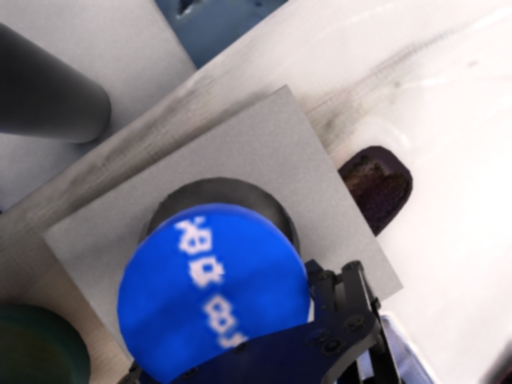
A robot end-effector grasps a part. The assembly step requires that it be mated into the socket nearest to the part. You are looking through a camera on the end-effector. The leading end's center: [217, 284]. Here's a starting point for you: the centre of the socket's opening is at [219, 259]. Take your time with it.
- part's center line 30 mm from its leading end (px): [215, 314]
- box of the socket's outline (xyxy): [136, 177, 300, 338]
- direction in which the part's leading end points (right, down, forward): [-0.08, -0.12, 0.99]
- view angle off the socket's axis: 15°
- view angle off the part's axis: 21°
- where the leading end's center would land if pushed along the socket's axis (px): [217, 276]
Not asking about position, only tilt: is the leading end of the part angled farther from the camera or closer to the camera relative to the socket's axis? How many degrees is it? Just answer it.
closer, 2°
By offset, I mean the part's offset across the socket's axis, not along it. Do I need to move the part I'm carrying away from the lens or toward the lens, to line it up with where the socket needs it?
I need to move it toward the lens.
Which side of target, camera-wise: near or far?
Far.
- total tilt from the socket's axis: 2°
